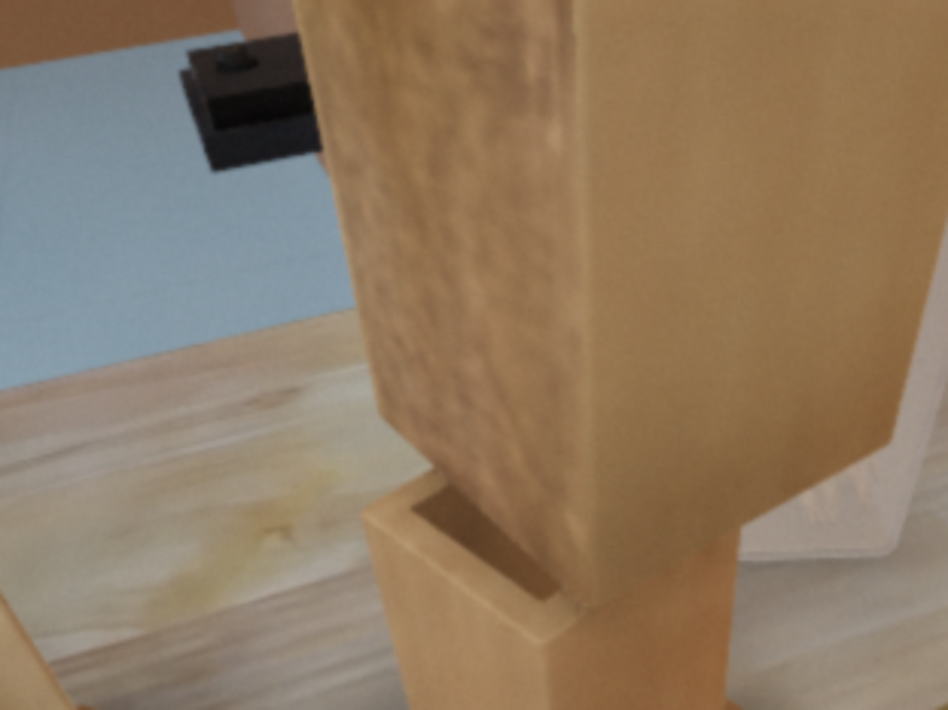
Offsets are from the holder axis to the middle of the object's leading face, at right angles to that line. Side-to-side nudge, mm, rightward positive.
-8.9 mm

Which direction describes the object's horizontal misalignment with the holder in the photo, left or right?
Right

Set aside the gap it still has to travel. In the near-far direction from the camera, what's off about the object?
It's too far from the camera.

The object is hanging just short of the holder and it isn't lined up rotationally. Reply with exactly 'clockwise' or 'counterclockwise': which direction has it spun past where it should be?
clockwise

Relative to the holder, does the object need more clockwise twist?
No.
